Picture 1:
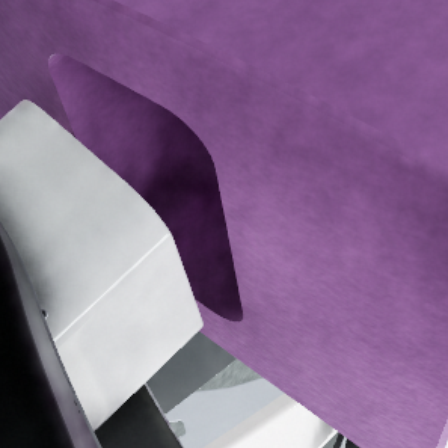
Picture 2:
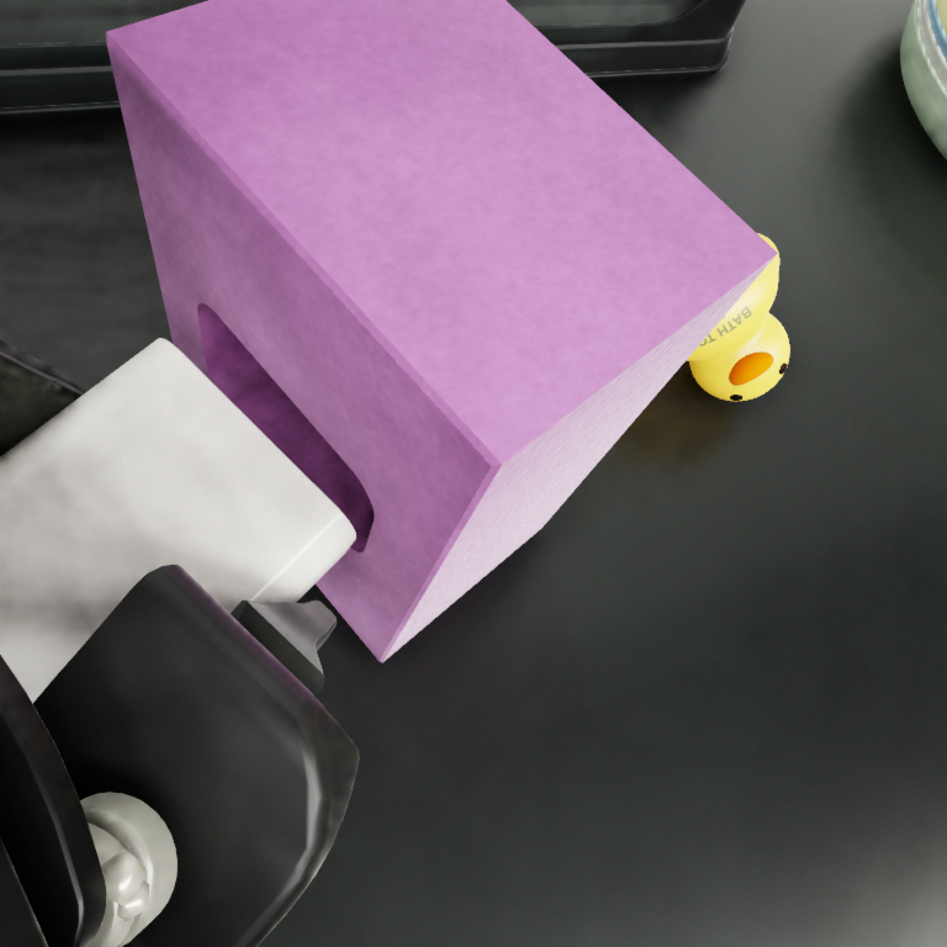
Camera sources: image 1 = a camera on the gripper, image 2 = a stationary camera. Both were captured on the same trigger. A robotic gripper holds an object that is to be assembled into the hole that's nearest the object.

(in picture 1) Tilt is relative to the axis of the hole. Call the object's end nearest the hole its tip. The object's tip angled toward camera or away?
toward
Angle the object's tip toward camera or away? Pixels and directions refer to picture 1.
away
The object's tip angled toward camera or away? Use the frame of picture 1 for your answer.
toward
